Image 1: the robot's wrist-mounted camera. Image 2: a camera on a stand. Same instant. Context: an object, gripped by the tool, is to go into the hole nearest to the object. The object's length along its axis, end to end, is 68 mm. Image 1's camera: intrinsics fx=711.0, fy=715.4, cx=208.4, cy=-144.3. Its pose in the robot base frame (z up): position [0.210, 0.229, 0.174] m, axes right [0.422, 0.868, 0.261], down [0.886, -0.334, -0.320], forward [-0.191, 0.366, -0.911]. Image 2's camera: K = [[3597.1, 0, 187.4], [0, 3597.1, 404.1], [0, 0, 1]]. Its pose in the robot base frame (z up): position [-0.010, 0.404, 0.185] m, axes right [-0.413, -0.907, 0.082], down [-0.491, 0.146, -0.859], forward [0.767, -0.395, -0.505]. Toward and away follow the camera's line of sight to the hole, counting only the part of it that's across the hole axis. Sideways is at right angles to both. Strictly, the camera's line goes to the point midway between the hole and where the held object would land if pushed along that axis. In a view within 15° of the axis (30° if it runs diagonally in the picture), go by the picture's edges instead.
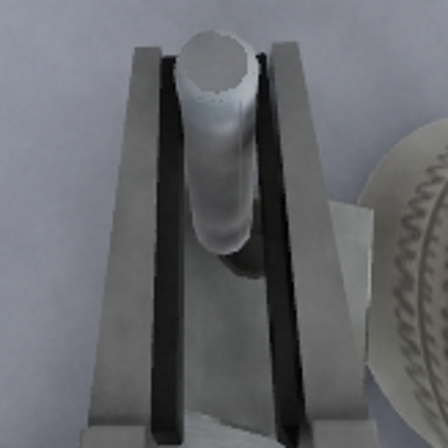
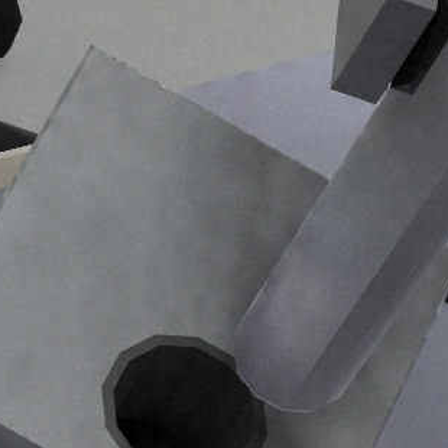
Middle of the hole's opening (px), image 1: [252, 236]
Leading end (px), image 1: [222, 225]
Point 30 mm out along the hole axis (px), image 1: [255, 171]
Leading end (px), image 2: [286, 365]
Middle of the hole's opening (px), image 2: [185, 411]
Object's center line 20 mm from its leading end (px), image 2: [362, 251]
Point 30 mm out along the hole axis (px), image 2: [284, 264]
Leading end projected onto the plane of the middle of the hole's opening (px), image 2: [250, 415]
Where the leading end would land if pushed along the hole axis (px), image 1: [222, 246]

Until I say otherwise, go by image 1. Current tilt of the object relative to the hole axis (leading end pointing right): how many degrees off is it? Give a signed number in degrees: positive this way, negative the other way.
0.3

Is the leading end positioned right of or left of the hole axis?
Left

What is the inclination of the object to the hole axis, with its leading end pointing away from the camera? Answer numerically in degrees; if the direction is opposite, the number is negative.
4.9

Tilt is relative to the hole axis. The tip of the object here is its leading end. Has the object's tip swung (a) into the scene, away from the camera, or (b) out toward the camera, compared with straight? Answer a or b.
a

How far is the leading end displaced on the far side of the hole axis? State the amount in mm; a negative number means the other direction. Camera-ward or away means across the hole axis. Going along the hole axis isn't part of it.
-2.3

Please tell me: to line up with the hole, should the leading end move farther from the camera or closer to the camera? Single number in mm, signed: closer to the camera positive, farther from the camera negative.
-2.3
